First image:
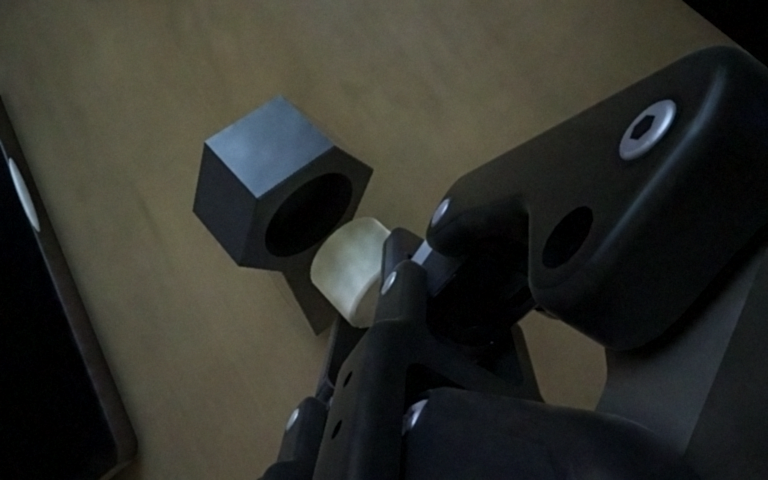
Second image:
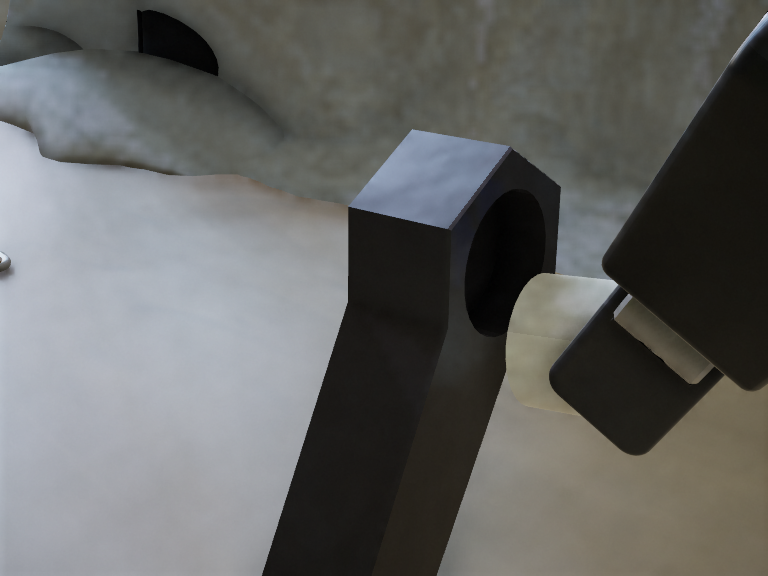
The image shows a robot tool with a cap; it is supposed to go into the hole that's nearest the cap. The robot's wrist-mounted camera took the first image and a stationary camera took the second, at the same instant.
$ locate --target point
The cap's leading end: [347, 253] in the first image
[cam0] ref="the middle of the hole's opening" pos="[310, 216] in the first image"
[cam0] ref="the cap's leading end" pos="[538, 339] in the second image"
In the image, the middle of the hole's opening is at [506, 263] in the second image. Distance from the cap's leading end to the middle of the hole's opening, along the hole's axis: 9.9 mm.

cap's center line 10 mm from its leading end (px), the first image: [369, 275]
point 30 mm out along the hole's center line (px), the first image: [382, 291]
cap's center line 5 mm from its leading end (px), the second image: [562, 343]
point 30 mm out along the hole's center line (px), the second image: [647, 297]
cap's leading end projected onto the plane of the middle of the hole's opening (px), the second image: [495, 327]
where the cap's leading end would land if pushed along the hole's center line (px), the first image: [326, 231]
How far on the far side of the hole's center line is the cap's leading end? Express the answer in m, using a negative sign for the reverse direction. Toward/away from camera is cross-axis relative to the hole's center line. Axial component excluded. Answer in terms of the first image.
0.0130
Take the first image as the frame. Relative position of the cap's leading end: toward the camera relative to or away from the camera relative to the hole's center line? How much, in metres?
away, 0.0130 m
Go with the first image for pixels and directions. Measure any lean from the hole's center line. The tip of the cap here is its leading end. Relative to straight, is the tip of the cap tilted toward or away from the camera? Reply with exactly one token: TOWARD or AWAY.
AWAY
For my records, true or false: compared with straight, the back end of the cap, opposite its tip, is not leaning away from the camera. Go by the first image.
True
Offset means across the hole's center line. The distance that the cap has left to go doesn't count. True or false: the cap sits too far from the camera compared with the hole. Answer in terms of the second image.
True
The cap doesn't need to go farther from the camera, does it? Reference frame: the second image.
No, it doesn't.
